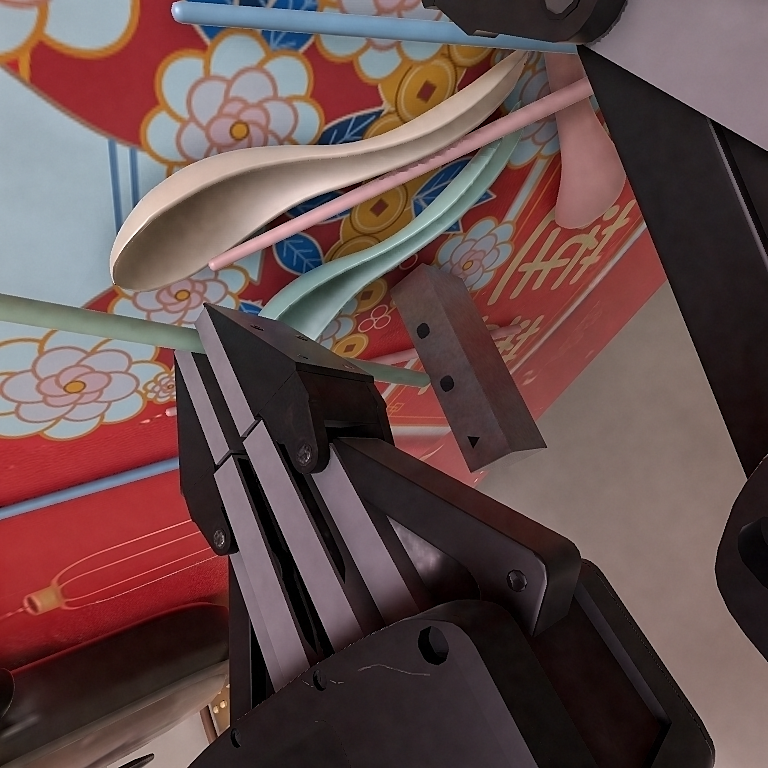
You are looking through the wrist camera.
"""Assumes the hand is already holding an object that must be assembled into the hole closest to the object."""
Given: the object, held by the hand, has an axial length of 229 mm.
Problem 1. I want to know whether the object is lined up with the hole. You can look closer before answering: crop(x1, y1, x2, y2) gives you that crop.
crop(380, 350, 480, 450)
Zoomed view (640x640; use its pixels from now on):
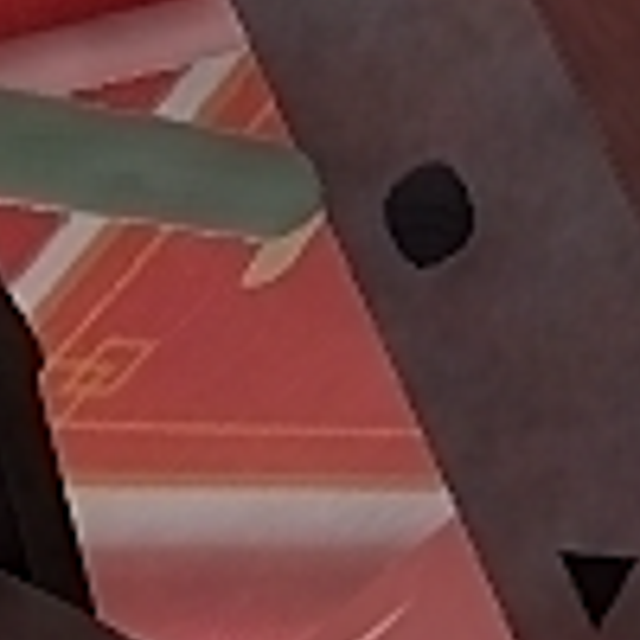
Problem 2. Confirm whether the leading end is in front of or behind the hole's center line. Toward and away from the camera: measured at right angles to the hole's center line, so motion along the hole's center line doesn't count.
behind
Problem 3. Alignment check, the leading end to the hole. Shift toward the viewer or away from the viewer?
toward
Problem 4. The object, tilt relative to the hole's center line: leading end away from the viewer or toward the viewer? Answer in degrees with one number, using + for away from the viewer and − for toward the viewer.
+1
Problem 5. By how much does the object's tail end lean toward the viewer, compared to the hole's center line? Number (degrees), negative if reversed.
+1
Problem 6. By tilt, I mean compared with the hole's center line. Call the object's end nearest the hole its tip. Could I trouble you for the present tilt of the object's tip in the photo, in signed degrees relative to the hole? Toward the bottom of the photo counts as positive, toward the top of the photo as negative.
+3°
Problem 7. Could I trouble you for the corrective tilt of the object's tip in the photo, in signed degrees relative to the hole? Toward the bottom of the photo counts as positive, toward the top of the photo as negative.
-3°
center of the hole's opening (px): [430, 214]
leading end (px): [294, 195]
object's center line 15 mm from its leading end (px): [161, 172]
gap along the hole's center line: 12.3 mm
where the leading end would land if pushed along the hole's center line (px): [396, 203]
